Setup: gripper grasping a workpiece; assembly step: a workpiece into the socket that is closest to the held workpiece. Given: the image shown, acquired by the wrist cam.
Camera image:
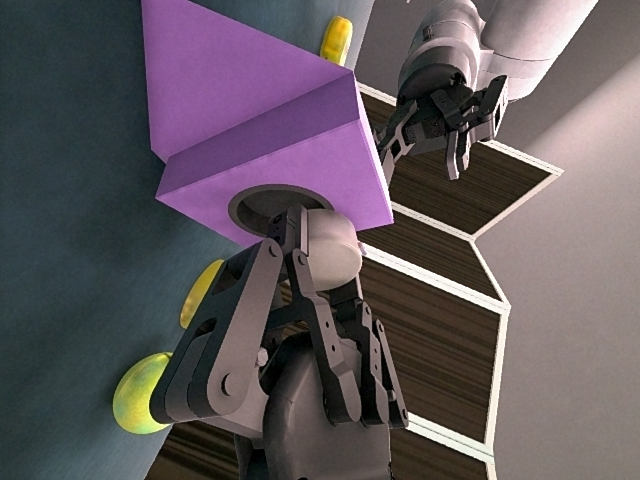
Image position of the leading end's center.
(316, 238)
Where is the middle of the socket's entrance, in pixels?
(283, 217)
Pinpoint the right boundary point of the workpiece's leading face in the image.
(354, 238)
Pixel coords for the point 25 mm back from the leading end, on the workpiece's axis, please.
(319, 267)
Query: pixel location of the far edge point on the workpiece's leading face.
(315, 262)
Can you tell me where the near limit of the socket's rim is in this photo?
(280, 189)
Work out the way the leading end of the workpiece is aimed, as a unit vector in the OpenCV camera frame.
[-0.08, -0.73, 0.68]
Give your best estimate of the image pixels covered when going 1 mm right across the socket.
1.5
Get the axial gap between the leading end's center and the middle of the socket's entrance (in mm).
8.0 mm
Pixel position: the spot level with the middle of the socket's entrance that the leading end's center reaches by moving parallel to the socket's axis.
(316, 228)
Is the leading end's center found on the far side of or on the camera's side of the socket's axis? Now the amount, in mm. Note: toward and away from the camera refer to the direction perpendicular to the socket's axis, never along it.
far side, 13.9 mm
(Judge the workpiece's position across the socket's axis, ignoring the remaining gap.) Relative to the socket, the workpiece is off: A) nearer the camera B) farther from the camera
B
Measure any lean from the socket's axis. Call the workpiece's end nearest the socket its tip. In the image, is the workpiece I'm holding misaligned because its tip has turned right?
No
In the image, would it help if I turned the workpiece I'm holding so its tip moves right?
Yes
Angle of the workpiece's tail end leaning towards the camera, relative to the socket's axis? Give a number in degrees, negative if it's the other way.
17
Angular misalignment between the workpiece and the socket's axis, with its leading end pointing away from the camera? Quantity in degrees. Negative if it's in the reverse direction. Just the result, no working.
17
